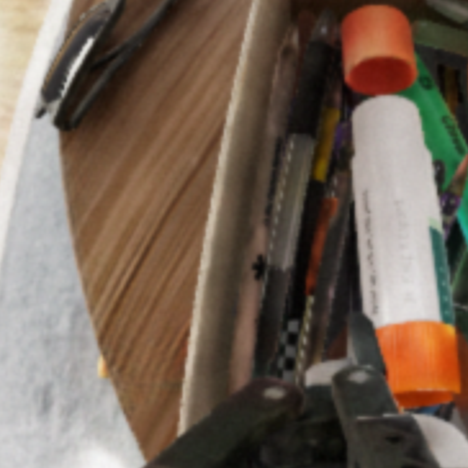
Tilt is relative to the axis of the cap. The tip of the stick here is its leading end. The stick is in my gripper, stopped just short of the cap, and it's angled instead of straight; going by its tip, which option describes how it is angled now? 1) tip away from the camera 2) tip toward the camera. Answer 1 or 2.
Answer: 1
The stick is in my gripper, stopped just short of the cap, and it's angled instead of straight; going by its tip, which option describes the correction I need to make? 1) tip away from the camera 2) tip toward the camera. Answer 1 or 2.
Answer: 2
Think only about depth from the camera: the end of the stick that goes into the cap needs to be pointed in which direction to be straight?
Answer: Toward the camera
